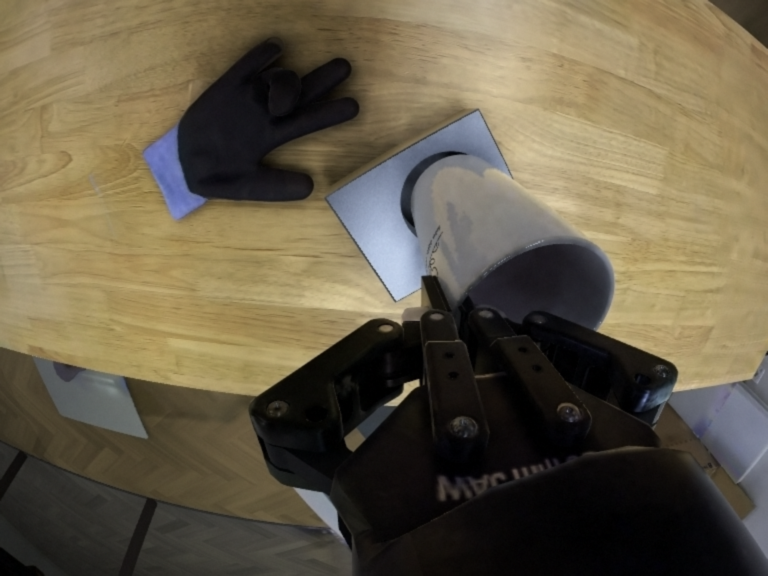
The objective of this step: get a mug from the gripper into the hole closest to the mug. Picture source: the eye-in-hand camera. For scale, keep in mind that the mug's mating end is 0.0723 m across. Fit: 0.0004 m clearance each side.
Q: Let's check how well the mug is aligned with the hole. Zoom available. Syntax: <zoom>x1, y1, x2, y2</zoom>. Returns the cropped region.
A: <zoom>320, 70, 610, 360</zoom>
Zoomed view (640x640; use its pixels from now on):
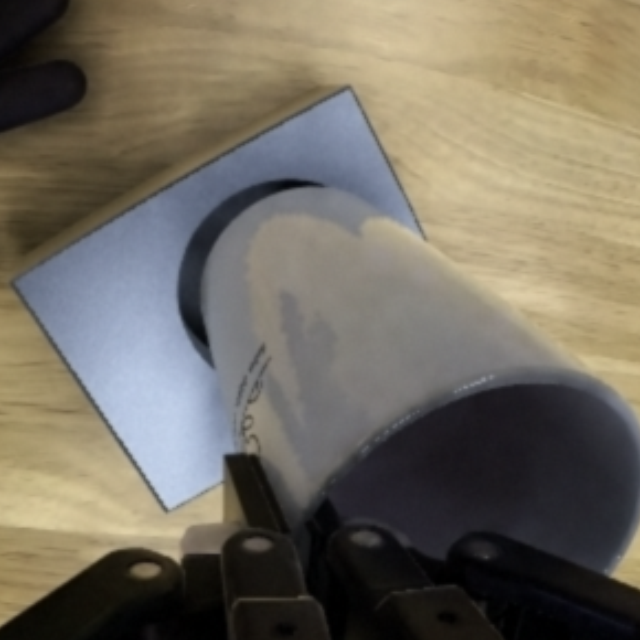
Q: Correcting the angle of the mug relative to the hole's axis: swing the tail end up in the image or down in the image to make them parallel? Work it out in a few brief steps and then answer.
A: Leading end at (304, 286)
50 mm back along its center line: (356, 362)
If it were straight, that would be at (346, 330)
The difference has a component of 33.0 px down in the image
At about 3.59 px/mm, that's 33.0 / 3.59 = 9.2 mm
Its tail end leans asin(9.2 / 50) = 11° that way, so its leading end points up in the image
Answer: up
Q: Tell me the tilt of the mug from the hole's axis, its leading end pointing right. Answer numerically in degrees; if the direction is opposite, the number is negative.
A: -4
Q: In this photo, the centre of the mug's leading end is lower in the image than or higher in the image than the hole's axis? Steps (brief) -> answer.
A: Leading end at (304, 286), hole at (288, 289)
Gap along the axis ≈ 6.9 mm
Pushed straight in, it lands at (299, 281)
Its miss has a component of 8.4 px up in the image
Scale that way ≈ 2.95 px/mm
Offset = 8.4 / 2.95 = 2.8 mm
Answer: higher
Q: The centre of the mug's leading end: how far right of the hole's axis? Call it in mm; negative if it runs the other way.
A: 3.6
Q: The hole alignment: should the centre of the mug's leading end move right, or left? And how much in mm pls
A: left, 3.6 mm
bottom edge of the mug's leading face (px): (292, 377)
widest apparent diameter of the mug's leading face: 208 px
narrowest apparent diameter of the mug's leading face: 183 px
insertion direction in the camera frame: [-0.04, -0.45, 0.89]
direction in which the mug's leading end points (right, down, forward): [-0.12, -0.60, 0.79]
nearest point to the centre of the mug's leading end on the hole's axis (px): (292, 294)
